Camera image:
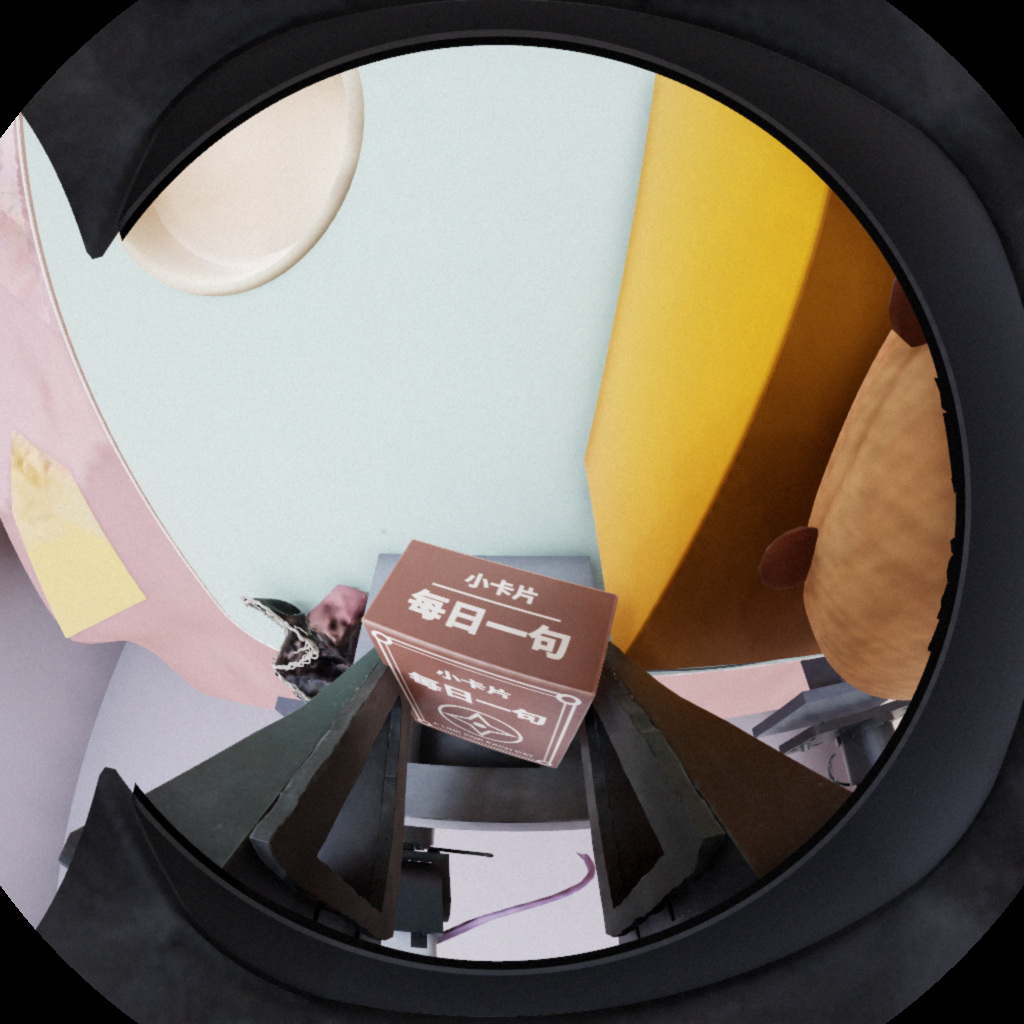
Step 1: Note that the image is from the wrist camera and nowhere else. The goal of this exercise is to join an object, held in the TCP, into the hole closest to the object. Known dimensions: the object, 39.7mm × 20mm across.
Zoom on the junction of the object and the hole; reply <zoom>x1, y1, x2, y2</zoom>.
<zoom>360, 520, 680, 840</zoom>
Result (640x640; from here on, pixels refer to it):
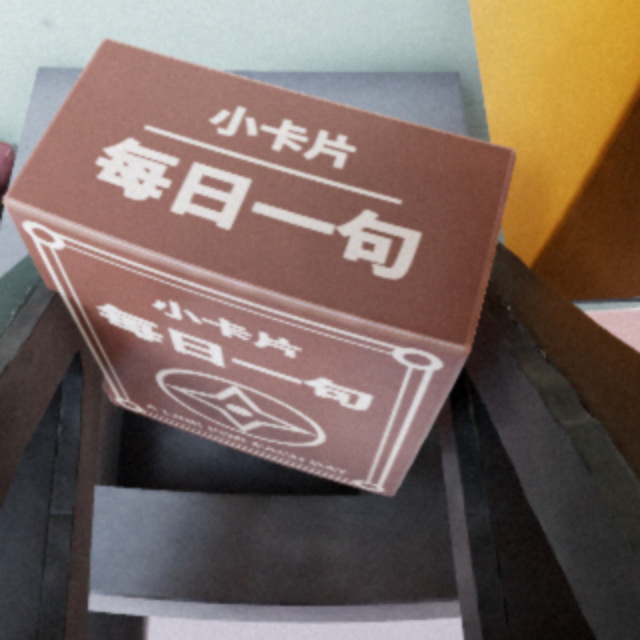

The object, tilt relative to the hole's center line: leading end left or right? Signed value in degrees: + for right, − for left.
0

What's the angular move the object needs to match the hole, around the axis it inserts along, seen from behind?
18 degrees counterclockwise

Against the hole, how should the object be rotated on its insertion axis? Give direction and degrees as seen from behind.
Anticlockwise 18°

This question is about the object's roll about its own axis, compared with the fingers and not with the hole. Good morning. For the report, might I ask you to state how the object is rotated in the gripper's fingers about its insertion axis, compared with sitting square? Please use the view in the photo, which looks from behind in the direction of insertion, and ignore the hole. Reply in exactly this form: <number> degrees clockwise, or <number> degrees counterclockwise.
21 degrees clockwise

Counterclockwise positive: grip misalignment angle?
-21°

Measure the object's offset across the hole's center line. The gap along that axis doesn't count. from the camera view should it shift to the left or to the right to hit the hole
to the left
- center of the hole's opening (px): (226, 419)
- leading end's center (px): (273, 389)
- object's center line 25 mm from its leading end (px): (269, 319)
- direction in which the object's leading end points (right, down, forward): [-0.01, 0.71, 0.71]
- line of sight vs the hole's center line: 17°
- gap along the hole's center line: 14.5 mm
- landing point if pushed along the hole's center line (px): (275, 419)
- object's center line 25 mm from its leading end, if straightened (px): (267, 319)
